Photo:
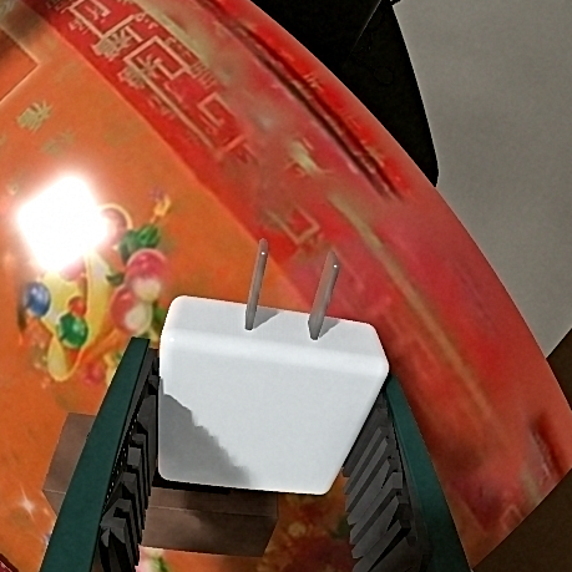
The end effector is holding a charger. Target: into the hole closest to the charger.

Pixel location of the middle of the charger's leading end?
(244, 467)

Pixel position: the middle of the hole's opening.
(157, 460)

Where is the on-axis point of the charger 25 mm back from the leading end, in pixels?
(261, 401)

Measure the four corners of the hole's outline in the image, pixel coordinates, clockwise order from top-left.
(90, 427), (237, 444), (235, 495), (75, 475)

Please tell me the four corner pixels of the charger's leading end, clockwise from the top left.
(167, 436), (320, 453), (326, 498), (159, 482)

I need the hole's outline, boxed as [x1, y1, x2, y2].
[75, 427, 237, 495]

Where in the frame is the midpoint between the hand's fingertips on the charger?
(259, 397)

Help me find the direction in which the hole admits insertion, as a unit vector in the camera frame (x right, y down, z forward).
[-0.16, 0.70, 0.70]

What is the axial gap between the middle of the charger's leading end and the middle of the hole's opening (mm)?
8 mm

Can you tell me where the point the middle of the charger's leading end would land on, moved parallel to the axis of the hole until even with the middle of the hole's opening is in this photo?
(241, 483)

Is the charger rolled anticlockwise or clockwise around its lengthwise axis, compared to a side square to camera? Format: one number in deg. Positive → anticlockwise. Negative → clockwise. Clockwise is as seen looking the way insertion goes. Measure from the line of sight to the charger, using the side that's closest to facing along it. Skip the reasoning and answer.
11

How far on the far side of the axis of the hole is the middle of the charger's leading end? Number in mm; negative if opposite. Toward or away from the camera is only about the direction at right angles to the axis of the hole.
-6

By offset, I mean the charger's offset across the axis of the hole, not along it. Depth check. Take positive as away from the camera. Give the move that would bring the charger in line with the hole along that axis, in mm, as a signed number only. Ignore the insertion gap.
+6

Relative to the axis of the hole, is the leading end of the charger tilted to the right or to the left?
left

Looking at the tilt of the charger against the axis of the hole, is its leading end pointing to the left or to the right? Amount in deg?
left, 2 degrees

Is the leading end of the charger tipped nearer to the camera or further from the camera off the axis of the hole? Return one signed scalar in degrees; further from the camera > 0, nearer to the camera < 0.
-5

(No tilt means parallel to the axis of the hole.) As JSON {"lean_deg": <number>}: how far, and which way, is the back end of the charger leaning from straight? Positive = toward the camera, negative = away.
{"lean_deg": -5}
